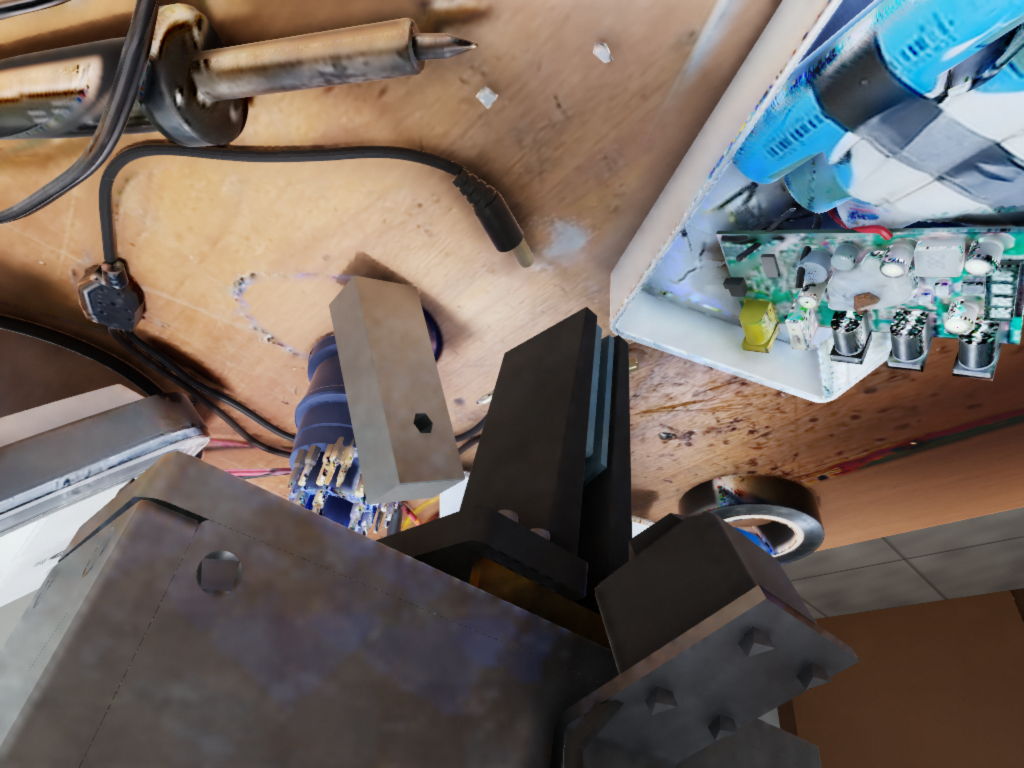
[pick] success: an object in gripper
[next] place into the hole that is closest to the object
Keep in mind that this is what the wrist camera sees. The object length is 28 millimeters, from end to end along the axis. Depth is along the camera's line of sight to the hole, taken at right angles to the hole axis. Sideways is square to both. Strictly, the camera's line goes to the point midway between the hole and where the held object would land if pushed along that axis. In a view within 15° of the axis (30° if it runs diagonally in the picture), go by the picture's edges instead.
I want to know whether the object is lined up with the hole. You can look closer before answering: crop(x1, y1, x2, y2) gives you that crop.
crop(370, 370, 510, 510)
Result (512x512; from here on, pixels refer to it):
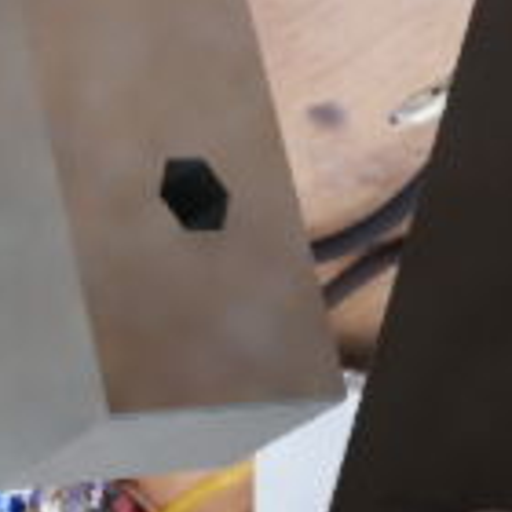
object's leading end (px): (391, 122)
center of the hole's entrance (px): (194, 194)
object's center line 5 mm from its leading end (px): (431, 102)
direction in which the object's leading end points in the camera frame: [-0.68, 0.35, 0.64]
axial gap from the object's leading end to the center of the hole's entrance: 21.4 mm
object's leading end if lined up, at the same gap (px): (334, 93)
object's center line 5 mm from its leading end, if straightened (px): (427, 97)
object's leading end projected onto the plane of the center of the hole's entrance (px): (249, 220)
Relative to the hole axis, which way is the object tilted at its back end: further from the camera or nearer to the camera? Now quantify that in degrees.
0°
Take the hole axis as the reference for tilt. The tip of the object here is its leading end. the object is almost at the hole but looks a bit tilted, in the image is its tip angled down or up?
its tip is angled up.
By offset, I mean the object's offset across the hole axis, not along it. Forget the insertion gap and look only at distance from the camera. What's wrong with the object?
Too far from the camera.
